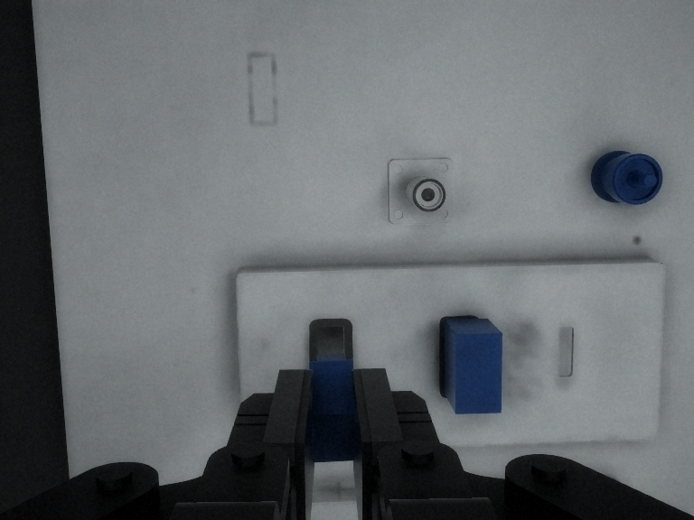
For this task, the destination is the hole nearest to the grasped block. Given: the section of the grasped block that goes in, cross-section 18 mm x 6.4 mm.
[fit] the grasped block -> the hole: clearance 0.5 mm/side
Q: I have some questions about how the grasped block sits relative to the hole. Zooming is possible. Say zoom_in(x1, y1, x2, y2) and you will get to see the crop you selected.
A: zoom_in(230, 260, 440, 470)
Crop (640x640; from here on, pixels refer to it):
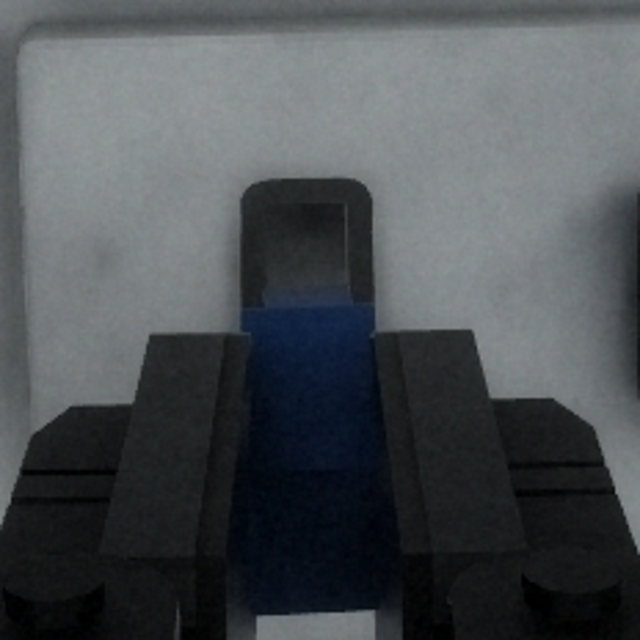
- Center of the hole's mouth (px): [308, 308]
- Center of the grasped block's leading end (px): [312, 400]
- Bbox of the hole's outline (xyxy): [263, 201, 352, 413]
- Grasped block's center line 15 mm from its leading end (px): [313, 473]
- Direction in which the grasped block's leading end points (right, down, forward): [-0.02, -0.17, 0.99]
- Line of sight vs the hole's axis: 16 deg
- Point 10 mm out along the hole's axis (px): [311, 341]
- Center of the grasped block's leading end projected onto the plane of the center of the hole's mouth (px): [304, 281]
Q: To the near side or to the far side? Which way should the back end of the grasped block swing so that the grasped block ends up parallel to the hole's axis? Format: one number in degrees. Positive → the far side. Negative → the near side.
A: -1
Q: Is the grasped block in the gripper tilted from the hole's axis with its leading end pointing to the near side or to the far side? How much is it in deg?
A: 1 deg to the near side
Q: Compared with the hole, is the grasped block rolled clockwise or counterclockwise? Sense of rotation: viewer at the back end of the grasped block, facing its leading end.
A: Counterclockwise
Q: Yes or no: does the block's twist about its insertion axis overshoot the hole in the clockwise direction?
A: No
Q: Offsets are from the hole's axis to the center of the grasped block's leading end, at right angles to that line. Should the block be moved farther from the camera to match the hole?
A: Yes
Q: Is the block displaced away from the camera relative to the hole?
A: No
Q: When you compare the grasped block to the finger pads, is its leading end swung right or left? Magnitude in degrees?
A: 0 deg
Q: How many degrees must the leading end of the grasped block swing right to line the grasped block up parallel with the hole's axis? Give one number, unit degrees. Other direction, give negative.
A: -1
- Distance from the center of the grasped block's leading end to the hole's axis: 3 mm
